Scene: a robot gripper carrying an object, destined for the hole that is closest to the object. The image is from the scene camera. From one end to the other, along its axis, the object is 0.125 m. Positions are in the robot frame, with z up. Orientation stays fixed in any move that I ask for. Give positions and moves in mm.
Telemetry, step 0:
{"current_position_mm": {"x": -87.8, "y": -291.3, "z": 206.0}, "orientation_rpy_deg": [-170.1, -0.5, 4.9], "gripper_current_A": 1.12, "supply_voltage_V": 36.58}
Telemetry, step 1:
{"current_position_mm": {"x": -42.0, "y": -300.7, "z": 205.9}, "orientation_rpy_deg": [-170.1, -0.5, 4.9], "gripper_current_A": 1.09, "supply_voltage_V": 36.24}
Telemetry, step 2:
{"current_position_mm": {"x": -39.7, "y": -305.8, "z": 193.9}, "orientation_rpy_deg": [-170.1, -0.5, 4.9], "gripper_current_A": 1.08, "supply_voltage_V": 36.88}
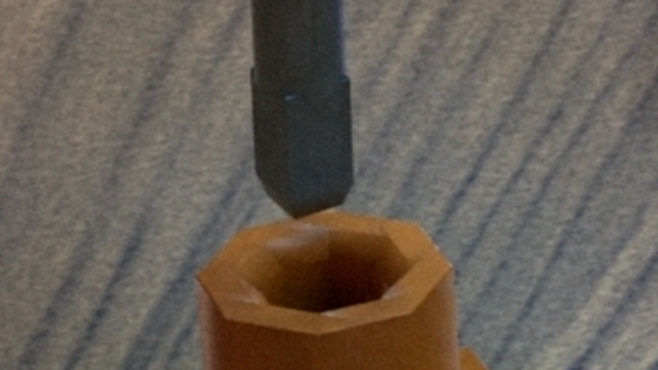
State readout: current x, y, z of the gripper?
{"x": -39.7, "y": -305.8, "z": 193.9}
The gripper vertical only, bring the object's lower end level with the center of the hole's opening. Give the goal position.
{"x": -39.7, "y": -305.8, "z": 183.7}
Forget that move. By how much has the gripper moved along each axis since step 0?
{"x": 48.1, "y": -14.5, "z": -12.1}
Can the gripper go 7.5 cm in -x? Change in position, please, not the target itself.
{"x": -75.0, "y": 0.0, "z": 0.0}
